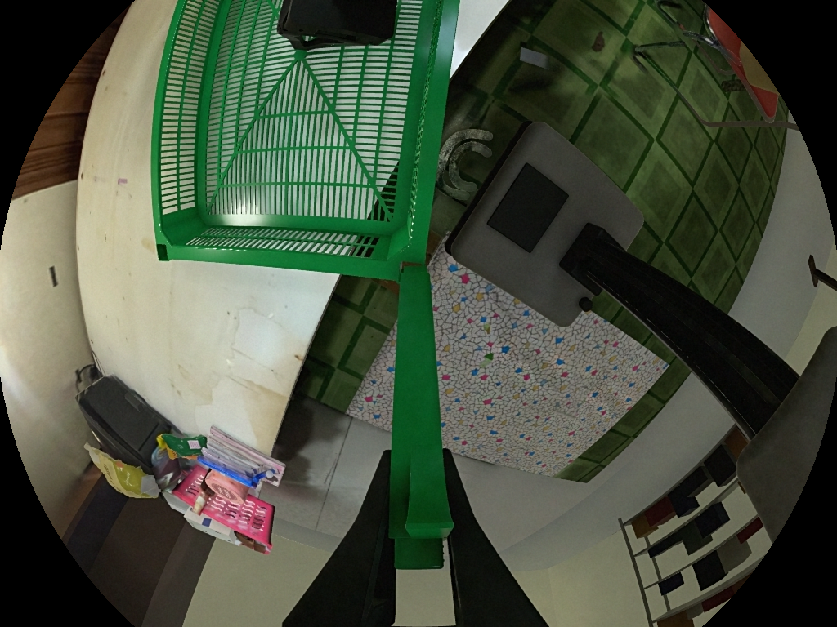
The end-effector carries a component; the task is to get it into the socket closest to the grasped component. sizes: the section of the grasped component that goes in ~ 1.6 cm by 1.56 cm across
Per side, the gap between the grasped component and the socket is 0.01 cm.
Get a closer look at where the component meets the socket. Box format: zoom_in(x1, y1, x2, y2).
zoom_in(360, 230, 460, 330)
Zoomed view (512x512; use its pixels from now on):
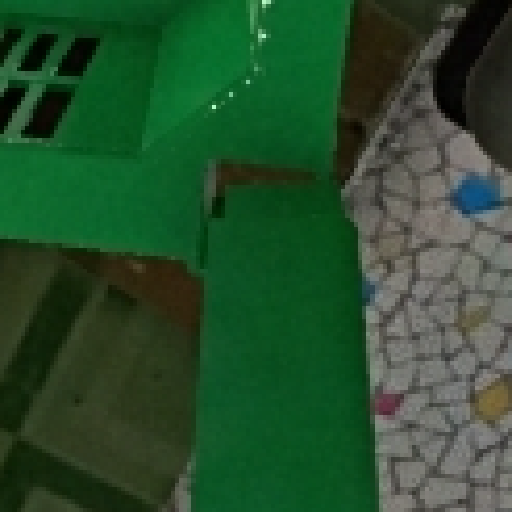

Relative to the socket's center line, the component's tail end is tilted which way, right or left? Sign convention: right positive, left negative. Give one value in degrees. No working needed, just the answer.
6

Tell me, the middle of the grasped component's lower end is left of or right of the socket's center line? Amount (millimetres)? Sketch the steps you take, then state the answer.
Leading end at (285,231), socket at (258,221)
Gap along the axis ≈ 3.1 mm
Pushed straight in, it lands at (286,223)
Its miss has a component of 28.0 px right
Scale that way ≈ 7.23 px/mm
Offset = 28.0 / 7.23 = 3.9 mm
So: 3.9 mm right

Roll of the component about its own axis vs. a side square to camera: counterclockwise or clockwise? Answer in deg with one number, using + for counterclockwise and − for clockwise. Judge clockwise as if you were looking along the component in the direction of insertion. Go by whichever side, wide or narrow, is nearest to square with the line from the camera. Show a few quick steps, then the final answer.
Across its leading end, its midline runs from (228,233) to (342,229)
Square to the camera, that would run from (228,232) to (342,230)
So it's rolled about 1° counterclockwise
So: 1

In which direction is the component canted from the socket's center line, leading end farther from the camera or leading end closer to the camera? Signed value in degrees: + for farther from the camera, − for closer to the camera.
-13

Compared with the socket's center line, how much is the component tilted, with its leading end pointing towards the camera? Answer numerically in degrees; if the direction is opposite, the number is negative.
13

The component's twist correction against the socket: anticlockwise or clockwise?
The twist correction is clockwise.

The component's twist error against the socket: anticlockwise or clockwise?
The twist error is anticlockwise.

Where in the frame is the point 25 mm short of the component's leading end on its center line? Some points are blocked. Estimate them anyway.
(286,343)

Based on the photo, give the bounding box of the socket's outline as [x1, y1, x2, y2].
[195, 158, 323, 283]

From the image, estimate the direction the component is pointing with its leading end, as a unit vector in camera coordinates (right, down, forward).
[-0.01, -0.65, 0.76]

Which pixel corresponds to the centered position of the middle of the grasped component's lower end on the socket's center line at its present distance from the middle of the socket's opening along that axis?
(256,229)
